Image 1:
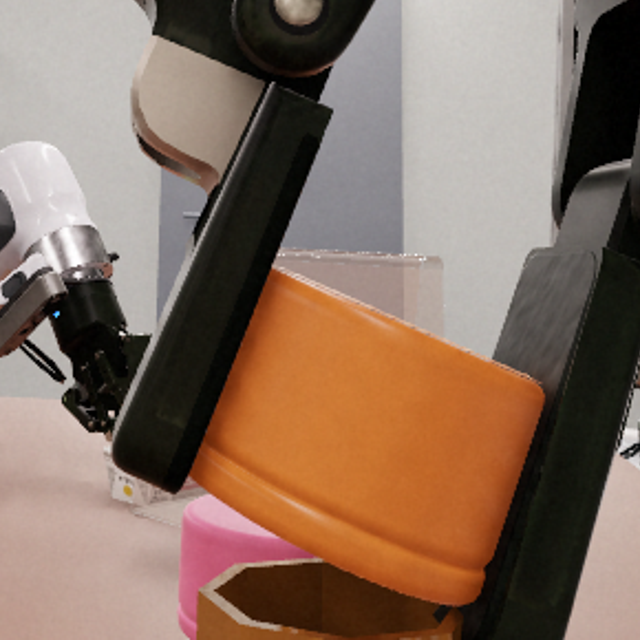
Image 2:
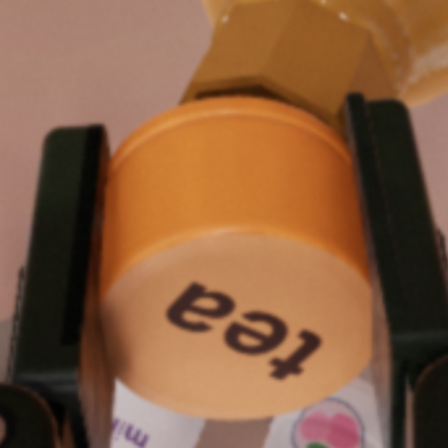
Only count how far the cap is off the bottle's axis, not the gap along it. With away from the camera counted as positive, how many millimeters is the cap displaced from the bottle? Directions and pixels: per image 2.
1.0 mm

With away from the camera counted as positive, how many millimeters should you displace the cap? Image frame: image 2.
-1.0 mm

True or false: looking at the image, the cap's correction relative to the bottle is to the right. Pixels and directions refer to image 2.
True

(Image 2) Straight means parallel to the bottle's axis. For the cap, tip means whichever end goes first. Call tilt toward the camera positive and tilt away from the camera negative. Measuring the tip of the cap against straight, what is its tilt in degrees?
-8.0°

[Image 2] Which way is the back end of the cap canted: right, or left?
It's canted right.

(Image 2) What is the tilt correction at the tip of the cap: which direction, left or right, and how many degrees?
Right, 20.3°
